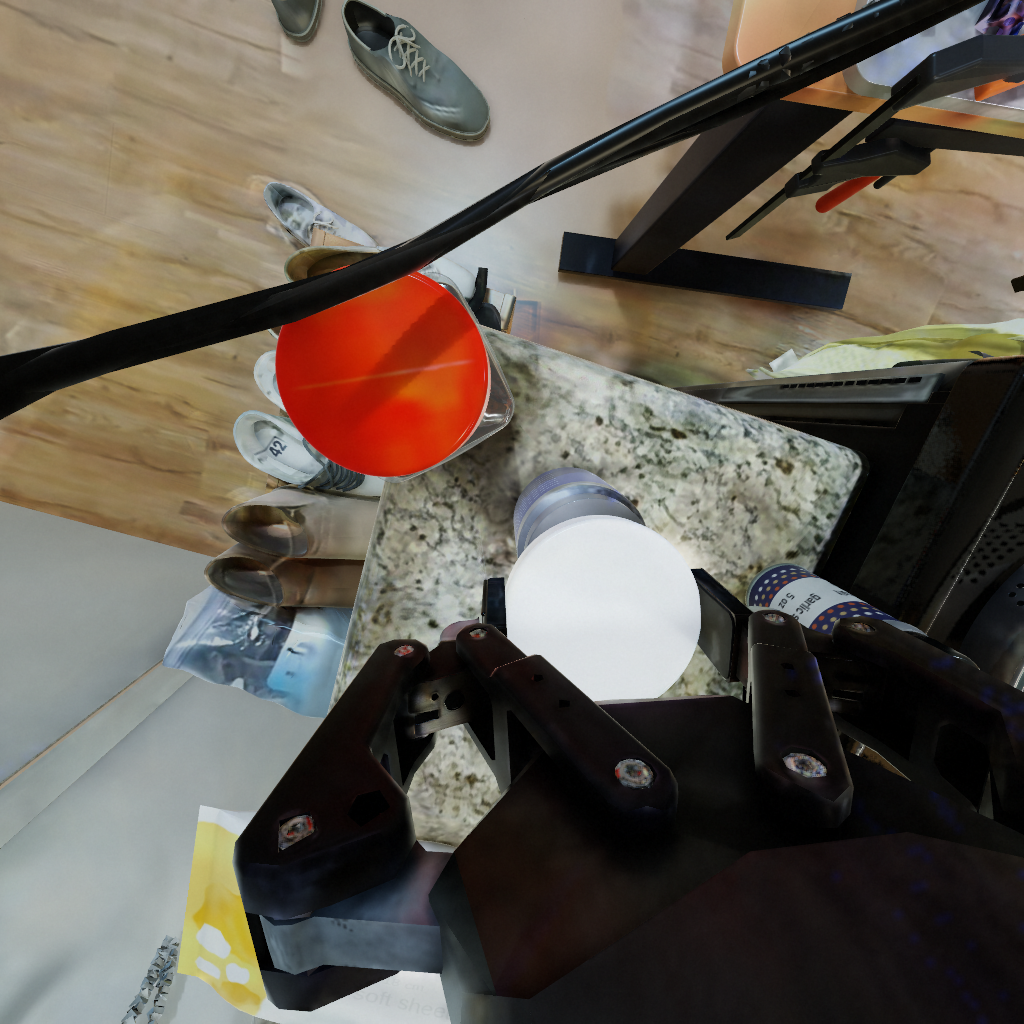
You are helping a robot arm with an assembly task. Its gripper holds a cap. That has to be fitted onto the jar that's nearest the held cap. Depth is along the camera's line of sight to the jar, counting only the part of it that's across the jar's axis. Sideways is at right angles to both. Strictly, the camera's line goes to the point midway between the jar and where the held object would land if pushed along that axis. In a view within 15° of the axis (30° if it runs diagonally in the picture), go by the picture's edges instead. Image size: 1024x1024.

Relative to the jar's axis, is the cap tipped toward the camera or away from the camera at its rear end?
Toward
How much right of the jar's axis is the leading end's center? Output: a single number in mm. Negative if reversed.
-6.3
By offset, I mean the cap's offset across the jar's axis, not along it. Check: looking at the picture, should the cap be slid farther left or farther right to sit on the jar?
Farther right
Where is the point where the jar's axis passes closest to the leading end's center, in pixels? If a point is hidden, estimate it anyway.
x=616, y=607
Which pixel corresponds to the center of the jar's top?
x=589, y=561
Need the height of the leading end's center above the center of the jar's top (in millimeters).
47.0 mm
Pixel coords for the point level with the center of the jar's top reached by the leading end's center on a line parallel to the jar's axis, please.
x=573, y=562
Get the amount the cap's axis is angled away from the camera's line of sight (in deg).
18.4°
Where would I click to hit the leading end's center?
x=596, y=609
